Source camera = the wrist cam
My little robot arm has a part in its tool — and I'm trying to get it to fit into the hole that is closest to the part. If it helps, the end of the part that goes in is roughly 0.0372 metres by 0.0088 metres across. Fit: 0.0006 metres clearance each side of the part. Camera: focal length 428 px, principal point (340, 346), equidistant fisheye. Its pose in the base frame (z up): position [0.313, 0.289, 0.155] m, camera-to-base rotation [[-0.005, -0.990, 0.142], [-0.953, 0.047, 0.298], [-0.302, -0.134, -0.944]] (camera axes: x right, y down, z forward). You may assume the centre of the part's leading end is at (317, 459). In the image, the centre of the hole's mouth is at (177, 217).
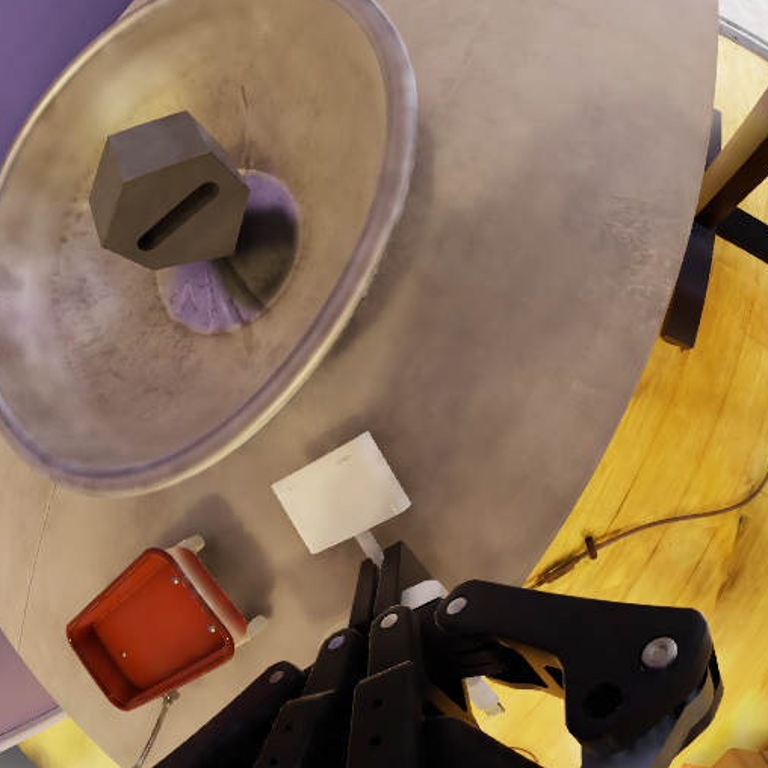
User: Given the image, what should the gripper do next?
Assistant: Swing the part's tail end 5.1° nearer to the camera, pivoting on its leading end. Shift the part 0.44 cm to the left and 1.51 cm nearer to the camera. Then push it straight in.
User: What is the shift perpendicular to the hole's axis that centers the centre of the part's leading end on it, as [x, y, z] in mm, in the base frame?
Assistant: [0.8, -1.4, 15.7]
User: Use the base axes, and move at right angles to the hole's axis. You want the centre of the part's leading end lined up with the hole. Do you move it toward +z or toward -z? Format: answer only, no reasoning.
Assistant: +z
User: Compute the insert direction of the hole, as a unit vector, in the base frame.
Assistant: [0.85, 0.52, 0.00]
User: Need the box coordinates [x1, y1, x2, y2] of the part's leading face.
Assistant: [271, 430, 367, 484]
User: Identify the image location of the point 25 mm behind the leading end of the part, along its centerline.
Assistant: (357, 526)
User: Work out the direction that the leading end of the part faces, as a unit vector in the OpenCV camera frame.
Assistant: [-0.50, -0.84, 0.19]
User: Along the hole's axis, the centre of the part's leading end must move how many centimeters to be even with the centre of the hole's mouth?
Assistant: 9.71 cm
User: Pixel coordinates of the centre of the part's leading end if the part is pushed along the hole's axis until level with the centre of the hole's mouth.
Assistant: (198, 234)
